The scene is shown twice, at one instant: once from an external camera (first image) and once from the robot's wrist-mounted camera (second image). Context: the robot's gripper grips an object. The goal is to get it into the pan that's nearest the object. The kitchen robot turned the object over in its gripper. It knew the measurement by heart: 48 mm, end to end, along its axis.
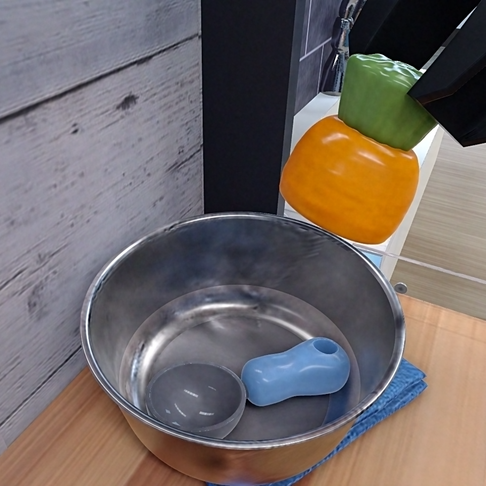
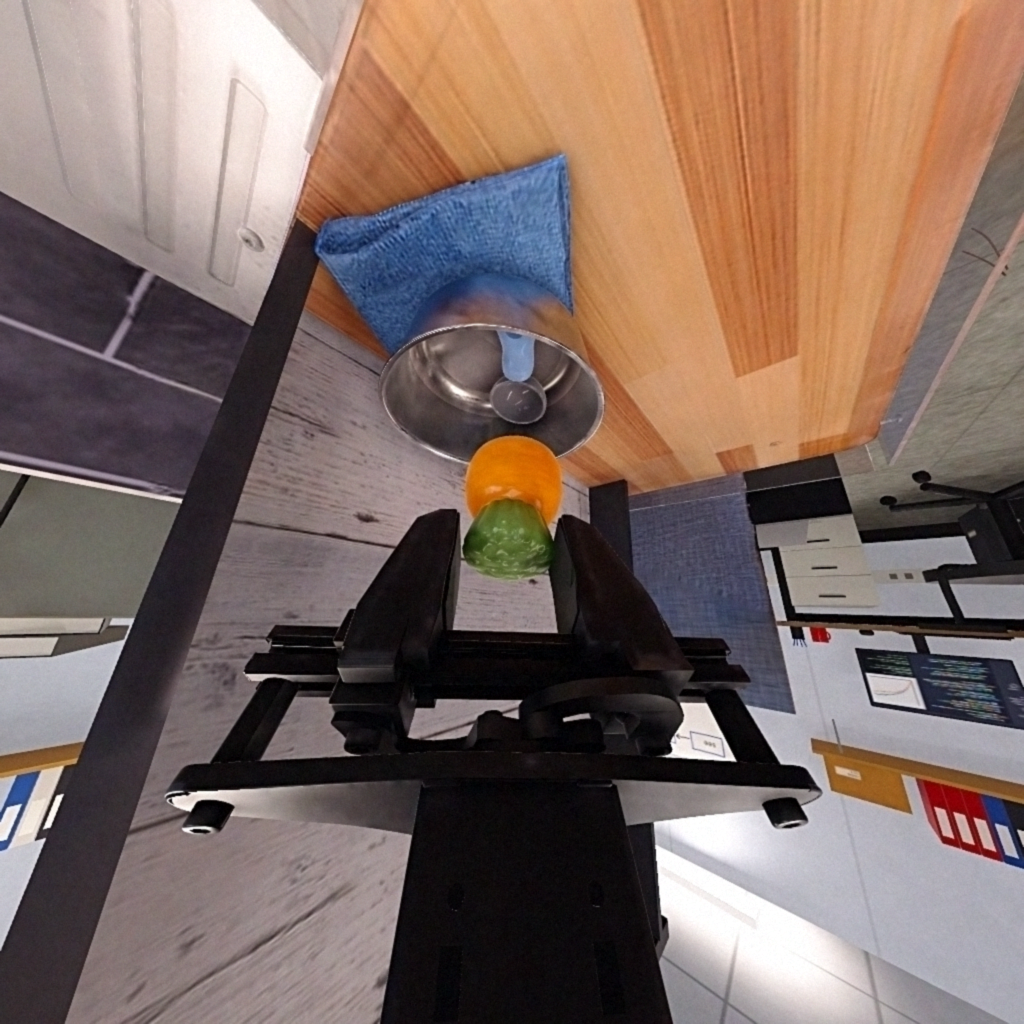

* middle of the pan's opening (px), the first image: (244, 301)
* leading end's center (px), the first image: (329, 216)
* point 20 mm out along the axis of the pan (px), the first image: (246, 257)
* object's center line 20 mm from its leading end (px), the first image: (361, 159)
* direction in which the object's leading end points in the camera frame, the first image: [-0.38, 0.82, 0.43]
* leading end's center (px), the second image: (514, 468)
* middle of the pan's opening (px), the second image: (494, 419)
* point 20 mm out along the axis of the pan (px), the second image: (492, 452)
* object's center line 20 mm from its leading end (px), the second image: (513, 503)
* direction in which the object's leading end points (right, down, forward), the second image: [0.03, -0.76, 0.65]
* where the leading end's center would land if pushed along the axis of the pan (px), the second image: (517, 391)
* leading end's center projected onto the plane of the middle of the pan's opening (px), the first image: (314, 307)
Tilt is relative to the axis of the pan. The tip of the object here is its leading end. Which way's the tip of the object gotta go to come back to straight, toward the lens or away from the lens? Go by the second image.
Toward
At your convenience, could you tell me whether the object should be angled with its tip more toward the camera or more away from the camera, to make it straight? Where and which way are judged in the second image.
Toward
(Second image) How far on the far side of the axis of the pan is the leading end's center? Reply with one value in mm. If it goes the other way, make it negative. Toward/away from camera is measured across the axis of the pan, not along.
-23.2
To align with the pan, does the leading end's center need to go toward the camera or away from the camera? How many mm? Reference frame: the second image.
away, 23.2 mm
